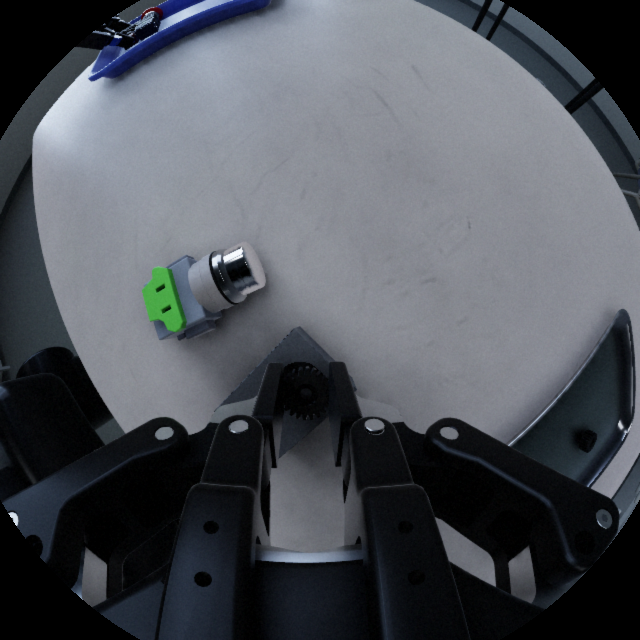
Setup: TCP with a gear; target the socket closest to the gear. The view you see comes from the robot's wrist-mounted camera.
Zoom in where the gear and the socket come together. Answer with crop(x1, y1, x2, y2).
crop(260, 310, 380, 430)
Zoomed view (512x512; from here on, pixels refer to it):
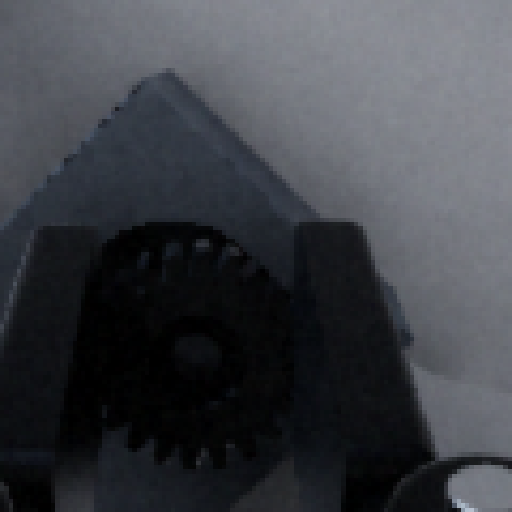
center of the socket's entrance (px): [173, 324]
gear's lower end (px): [196, 341]
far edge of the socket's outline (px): [141, 416]
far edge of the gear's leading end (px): [164, 435]
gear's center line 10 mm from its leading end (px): [196, 359]
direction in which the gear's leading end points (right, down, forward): [-0.05, 0.11, 0.99]
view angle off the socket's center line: 17°
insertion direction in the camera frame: [0.03, -0.02, 1.00]
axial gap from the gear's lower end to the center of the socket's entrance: 5 mm
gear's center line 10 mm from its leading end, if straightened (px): [187, 371]
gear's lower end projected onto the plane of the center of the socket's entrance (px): [200, 327]
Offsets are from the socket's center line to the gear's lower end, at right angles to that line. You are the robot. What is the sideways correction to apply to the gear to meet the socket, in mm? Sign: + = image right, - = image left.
-3 mm
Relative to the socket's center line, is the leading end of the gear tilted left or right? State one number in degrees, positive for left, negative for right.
2
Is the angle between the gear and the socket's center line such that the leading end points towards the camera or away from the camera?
away
